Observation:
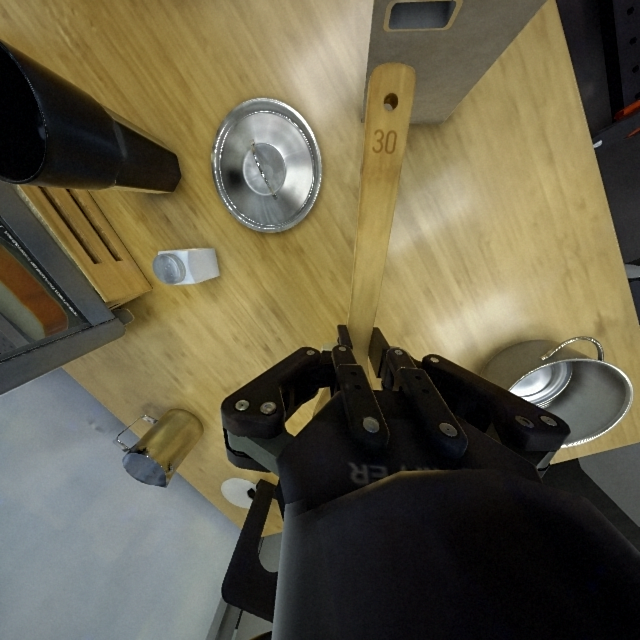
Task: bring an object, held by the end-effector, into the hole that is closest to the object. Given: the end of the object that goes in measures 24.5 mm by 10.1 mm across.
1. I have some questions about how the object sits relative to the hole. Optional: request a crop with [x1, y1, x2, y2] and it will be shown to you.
[230, 0, 510, 280]
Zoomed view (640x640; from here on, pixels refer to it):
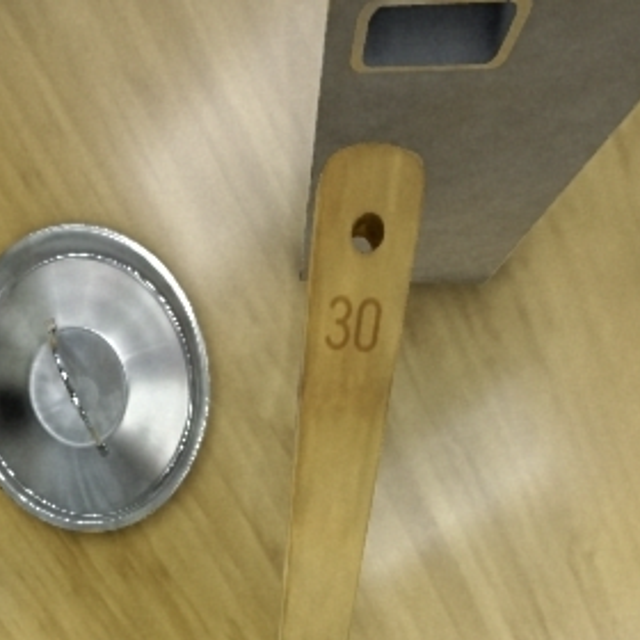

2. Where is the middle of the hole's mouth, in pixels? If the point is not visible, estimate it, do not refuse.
(435, 36)

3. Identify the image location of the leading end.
(374, 152)

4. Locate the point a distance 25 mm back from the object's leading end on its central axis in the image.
(356, 284)

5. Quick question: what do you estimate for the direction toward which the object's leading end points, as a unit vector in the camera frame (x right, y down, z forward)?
[0.07, -0.94, -0.33]

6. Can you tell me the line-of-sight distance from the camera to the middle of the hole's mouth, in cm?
19.0 cm

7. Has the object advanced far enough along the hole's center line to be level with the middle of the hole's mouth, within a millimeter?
no

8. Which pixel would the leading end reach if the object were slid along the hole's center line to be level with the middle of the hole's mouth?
(386, 54)

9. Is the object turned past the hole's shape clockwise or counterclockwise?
clockwise

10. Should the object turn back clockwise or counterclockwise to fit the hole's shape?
counterclockwise

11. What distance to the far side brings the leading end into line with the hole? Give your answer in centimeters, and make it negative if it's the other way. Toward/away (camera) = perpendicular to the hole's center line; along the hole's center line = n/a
-0.28

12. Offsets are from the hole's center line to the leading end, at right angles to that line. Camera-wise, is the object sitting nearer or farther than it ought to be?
farther

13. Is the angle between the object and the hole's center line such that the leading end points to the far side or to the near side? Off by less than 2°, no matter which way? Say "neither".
far side

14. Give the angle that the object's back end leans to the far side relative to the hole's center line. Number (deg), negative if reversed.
-2

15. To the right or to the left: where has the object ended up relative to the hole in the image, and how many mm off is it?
To the left, 9.7 mm

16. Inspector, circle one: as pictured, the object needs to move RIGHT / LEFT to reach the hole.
Right
